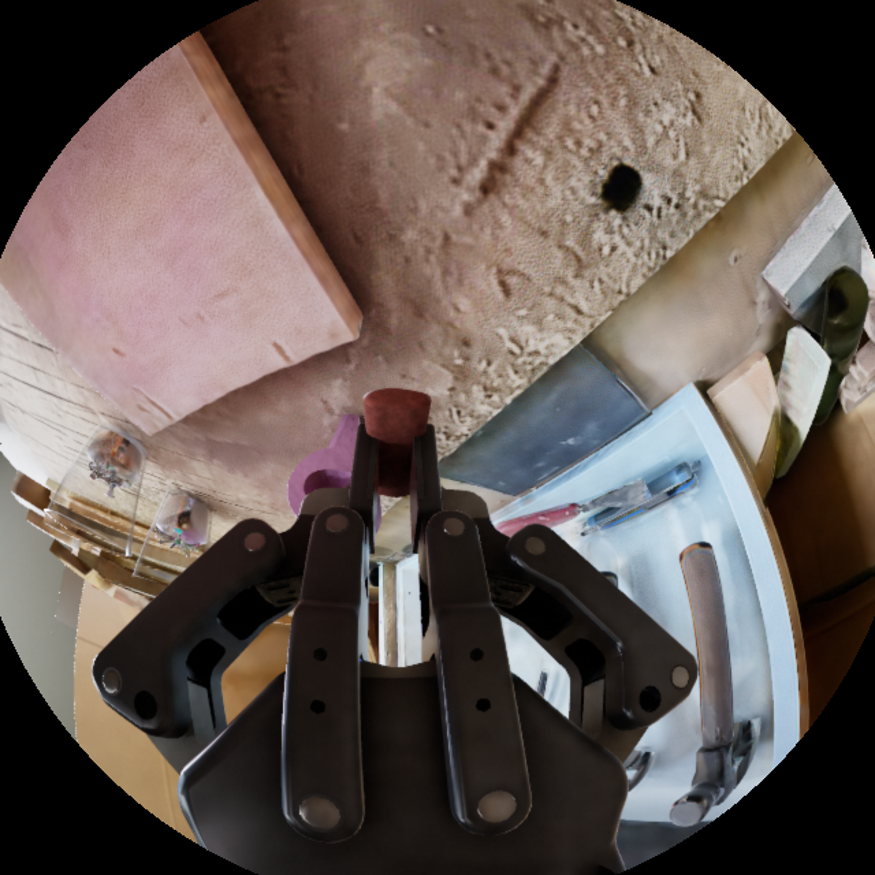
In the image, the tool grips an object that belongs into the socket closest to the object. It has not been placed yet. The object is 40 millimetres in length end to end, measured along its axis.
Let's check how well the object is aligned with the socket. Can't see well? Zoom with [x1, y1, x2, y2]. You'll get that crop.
[210, 280, 520, 590]
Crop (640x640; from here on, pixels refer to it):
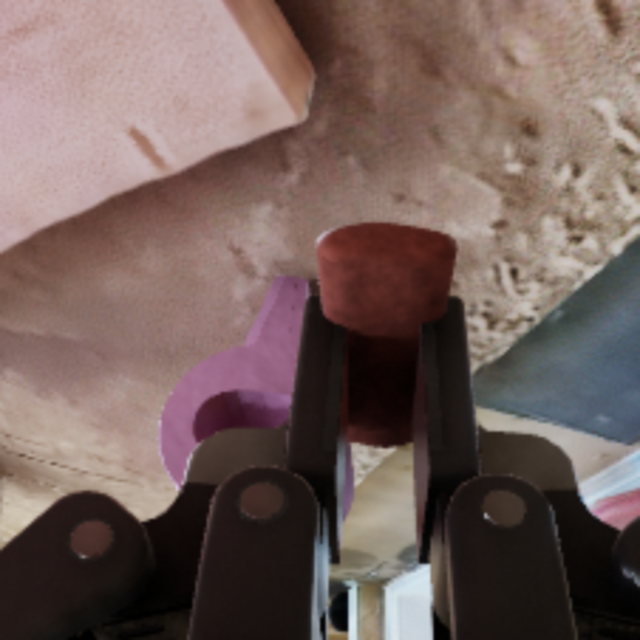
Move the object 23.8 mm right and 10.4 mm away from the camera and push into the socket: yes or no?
No. That move goes the wrong way. Tilt the object's rear end 4.4 deg left and 11.6 deg toward the camera, pivoting on its leading end. Shift the object 23.8 mm left and 10.4 mm away from the camera. Then guide it straight in.
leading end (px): [379, 425]
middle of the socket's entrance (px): [250, 424]
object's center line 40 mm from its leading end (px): [387, 239]
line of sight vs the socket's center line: 29.7 deg
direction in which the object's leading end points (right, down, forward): [-0.12, 0.75, 0.65]
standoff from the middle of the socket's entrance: 9.1 mm
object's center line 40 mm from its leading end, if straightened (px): [377, 282]
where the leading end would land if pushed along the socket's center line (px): [380, 446]
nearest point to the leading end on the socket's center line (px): [242, 401]
